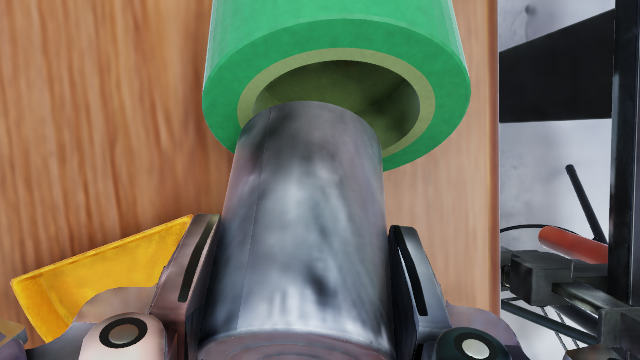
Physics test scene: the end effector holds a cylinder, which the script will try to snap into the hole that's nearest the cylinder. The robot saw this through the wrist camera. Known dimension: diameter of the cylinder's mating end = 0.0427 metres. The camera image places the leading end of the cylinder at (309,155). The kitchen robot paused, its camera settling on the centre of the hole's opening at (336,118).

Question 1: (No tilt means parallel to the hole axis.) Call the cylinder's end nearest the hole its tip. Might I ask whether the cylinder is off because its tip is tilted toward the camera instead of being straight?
No
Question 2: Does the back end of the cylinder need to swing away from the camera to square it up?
Yes
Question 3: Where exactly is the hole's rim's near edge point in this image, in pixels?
(336,60)
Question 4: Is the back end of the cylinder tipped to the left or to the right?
left
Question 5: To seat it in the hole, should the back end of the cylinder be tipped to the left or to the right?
right
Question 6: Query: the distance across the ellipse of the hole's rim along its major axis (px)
168
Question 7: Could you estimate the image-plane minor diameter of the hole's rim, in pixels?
100
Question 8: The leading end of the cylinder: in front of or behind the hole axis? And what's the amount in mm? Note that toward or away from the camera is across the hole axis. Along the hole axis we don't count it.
10.6 mm behind
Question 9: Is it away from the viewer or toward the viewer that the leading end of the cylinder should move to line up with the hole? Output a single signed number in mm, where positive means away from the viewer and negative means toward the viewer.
-10.6
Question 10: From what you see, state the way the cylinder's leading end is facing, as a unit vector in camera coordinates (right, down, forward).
[0.04, -0.77, 0.64]
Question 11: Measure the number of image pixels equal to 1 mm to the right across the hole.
3.6
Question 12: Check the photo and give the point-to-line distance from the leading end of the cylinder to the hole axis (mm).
13.4
